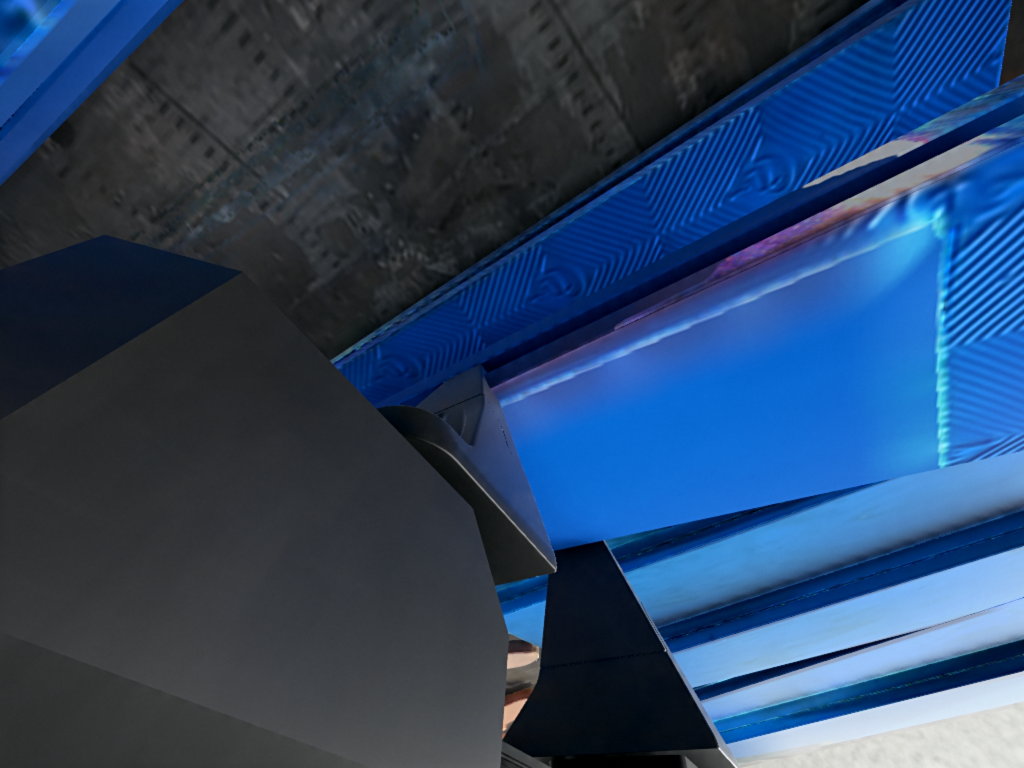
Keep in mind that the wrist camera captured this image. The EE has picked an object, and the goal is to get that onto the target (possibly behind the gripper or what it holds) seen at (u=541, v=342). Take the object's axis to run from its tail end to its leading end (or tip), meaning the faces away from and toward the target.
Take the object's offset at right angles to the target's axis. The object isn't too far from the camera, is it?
Yes, it is.

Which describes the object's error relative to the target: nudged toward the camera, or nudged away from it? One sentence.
It's nudged away from the camera.

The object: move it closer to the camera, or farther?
Closer

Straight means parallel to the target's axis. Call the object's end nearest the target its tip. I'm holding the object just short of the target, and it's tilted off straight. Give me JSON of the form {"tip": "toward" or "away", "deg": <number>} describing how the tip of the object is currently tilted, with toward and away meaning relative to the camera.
{"tip": "toward", "deg": 3}

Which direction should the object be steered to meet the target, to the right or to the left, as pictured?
It should be steered to the right.

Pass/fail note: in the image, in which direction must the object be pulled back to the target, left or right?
Right

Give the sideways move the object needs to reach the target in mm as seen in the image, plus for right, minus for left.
+20.5 mm

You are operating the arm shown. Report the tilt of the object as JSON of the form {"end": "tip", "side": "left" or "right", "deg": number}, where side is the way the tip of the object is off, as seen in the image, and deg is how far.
{"end": "tip", "side": "right", "deg": 7}
